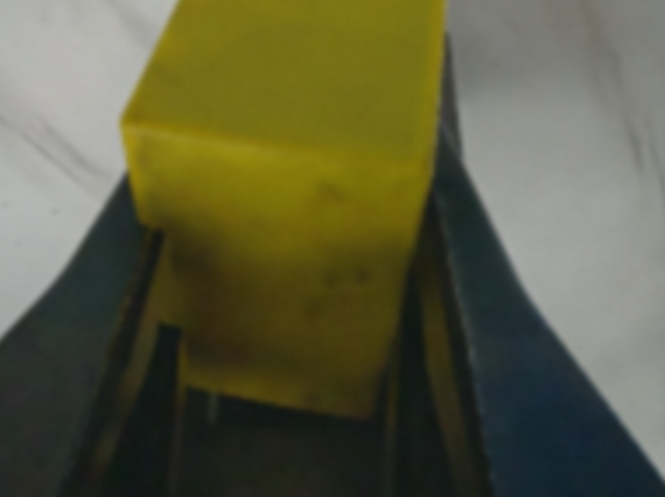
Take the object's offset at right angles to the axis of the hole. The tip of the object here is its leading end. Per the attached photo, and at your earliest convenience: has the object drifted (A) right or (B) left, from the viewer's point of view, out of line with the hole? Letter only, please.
B

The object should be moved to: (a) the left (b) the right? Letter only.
b

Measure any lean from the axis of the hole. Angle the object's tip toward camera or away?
away

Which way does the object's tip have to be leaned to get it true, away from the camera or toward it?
Away

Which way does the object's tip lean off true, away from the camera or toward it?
Toward

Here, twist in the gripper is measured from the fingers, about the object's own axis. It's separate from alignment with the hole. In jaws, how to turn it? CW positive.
-9°

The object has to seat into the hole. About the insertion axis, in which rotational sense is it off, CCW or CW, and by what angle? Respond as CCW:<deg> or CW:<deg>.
CW:9

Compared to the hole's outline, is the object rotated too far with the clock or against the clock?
with
